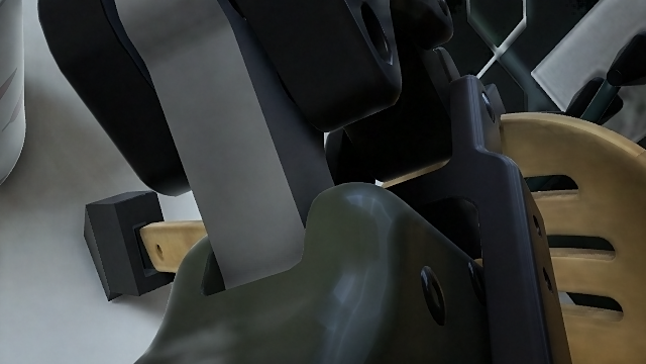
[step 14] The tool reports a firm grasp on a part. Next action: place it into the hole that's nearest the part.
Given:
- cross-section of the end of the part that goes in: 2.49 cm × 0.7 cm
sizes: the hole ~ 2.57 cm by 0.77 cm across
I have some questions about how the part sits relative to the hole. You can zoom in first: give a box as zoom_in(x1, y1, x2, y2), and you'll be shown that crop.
zoom_in(110, 180, 240, 310)
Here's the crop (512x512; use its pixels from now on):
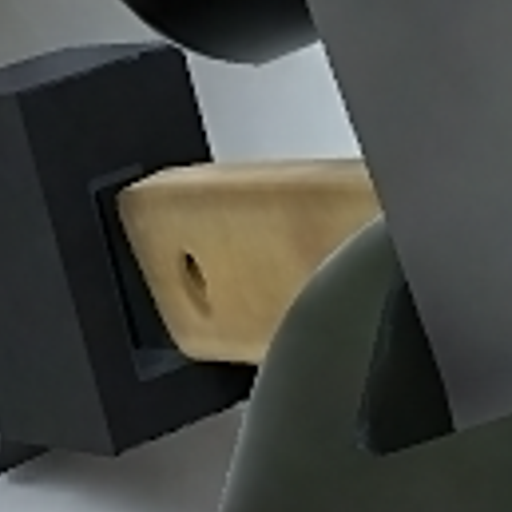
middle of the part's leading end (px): (164, 266)
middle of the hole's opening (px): (139, 272)
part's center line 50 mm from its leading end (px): (295, 267)
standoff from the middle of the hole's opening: 6.0 mm
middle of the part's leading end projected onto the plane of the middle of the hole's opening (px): (142, 264)

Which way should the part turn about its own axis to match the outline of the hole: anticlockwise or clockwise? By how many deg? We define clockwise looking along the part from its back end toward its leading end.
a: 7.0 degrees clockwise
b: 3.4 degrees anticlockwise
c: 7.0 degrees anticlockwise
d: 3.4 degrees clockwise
a

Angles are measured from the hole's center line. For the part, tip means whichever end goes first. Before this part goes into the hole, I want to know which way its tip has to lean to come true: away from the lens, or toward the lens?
Toward the lens
